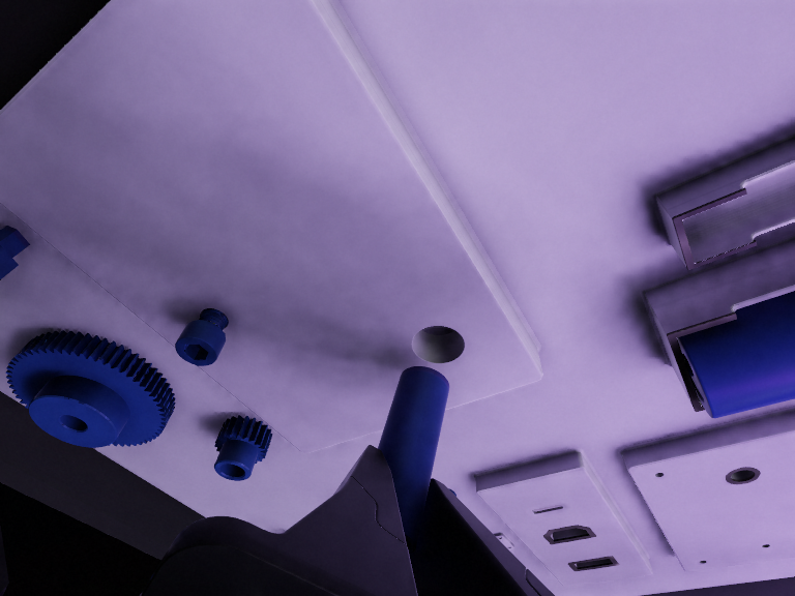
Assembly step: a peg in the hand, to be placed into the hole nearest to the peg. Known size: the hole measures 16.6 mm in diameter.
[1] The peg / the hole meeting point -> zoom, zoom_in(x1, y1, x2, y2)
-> zoom_in(270, 310, 550, 590)
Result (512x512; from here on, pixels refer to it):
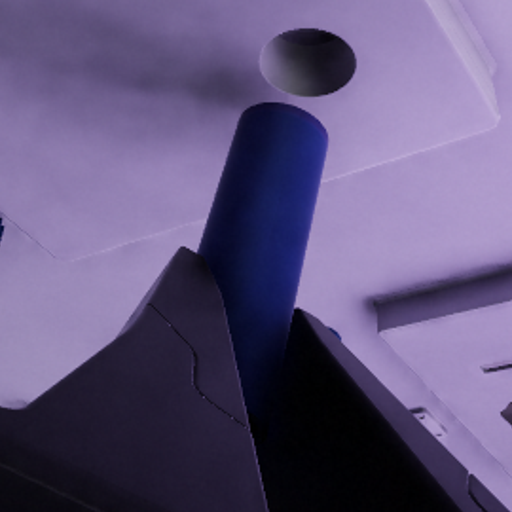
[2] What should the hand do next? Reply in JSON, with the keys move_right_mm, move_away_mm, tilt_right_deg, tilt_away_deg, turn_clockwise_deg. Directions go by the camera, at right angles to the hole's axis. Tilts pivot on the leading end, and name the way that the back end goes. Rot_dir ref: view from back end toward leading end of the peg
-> {"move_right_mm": 3.8, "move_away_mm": -6.3, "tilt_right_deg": 10, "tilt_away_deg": -2, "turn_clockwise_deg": 0}
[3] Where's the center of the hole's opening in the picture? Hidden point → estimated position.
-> (307, 64)
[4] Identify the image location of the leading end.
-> (283, 131)
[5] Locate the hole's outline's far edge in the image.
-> (306, 97)
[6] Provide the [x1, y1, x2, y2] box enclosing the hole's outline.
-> [260, 29, 355, 97]
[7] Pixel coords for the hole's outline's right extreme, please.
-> (355, 66)
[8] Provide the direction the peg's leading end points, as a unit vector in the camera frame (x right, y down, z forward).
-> [0.25, -0.64, 0.73]
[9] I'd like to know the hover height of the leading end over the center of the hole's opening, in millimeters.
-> 10.2
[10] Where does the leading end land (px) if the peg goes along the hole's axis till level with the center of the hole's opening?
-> (285, 88)
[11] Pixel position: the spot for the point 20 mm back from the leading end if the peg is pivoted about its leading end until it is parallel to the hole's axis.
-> (279, 230)
